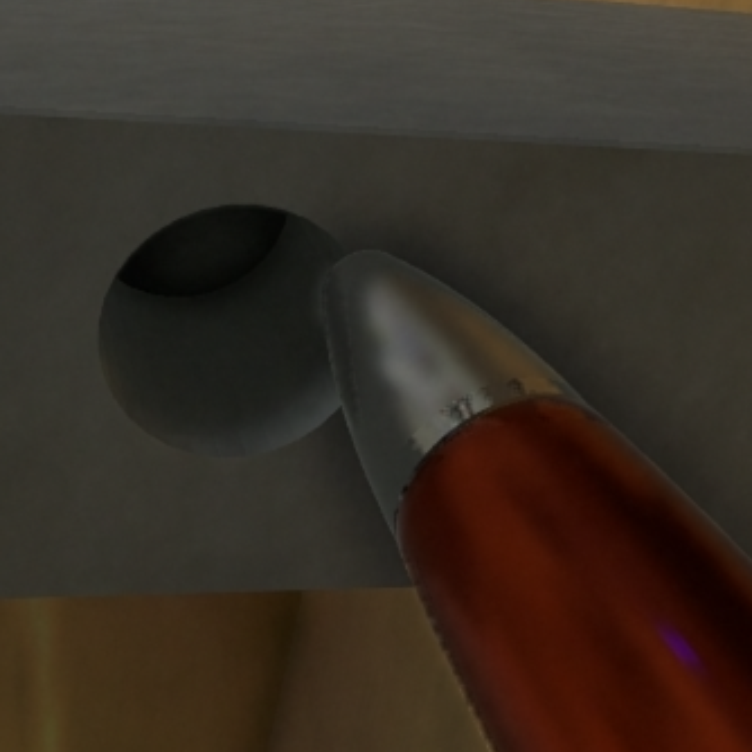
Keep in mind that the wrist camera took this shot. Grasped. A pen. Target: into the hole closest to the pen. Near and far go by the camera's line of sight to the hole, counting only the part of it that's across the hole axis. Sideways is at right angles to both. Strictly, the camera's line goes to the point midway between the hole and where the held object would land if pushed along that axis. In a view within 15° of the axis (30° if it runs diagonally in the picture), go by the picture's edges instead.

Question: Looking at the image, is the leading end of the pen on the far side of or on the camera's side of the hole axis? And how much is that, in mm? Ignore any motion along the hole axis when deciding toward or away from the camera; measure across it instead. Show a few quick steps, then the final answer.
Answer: Leading end at [356, 278], hole at [238, 333]
Gap along the axis ≈ 3.0 mm
Pushed straight in, it lands at [343, 258]
Its miss has a component of 18.6 px towards the camera
Scale that way ≈ 19.04 px/mm
Offset = 18.6 / 19.04 = 1.0 mm
Answer: Camera's side, 1.0 mm
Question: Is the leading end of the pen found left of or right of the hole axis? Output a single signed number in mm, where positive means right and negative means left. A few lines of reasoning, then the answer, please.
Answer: Leading end at [356, 278], hole at [238, 333]
Gap along the axis ≈ 3.0 mm
Pushed straight in, it lands at [343, 258]
Its miss has a component of 128.0 px right
Scale that way ≈ 20.7 px/mm
Offset = 128.0 / 20.7 = 6.2 mm
Answer: 6.2
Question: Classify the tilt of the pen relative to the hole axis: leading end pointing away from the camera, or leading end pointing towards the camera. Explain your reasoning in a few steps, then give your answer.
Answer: Leading end at [356, 278]
20 mm back along its center line: [563, 570]
If it were straight, that would be at [466, 453]
The difference has a component of 170.0 px away from the camera
At about 22.75 px/mm, that's 170.0 / 22.75 = 7.5 mm
Its tail end leans asin(7.5 / 20) = 22° that way, so its leading end points towards the camera
Answer: Towards
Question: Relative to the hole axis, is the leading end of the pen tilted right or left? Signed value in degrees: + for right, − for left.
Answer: -4
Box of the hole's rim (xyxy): [98, 204, 371, 457]
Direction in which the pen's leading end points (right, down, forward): [-0.47, -0.54, 0.70]
